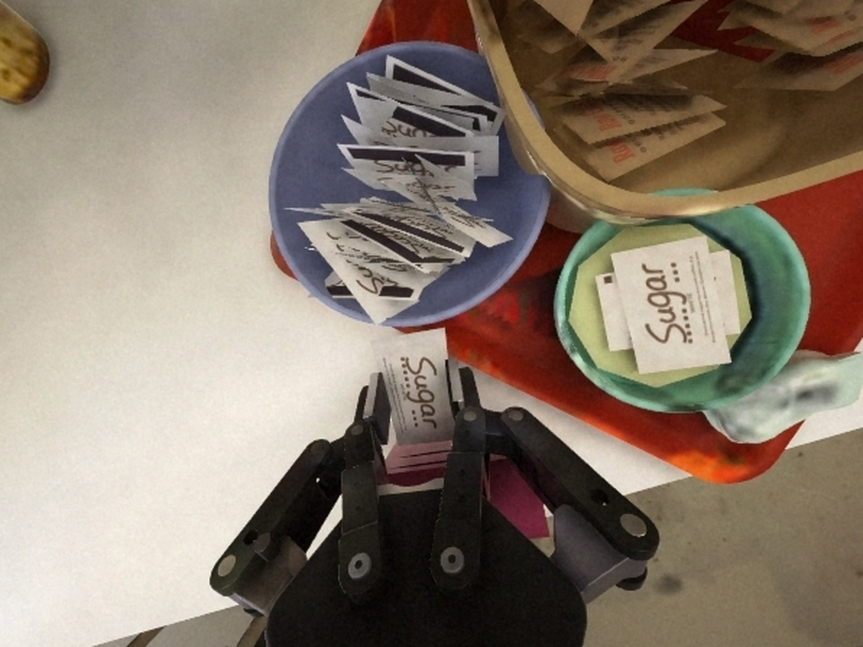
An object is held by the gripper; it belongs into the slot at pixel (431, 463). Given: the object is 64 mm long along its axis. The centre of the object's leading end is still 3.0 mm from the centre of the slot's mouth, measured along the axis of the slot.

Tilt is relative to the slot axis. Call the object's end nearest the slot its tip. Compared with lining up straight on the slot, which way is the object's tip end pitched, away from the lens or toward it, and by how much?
Away from the lens, 7°

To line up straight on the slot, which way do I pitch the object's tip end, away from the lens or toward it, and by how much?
Toward the lens, 7°

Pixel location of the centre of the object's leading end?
(426, 443)

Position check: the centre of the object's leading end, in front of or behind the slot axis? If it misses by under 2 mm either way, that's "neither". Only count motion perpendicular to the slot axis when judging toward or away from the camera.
Behind

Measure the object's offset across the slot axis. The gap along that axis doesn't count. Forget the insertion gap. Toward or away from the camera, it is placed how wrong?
Too far away from the camera

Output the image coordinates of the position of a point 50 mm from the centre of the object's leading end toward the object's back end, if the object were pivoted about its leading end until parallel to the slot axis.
(409, 357)

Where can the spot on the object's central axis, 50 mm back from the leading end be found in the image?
(411, 358)

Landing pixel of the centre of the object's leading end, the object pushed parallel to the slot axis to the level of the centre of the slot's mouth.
(427, 448)
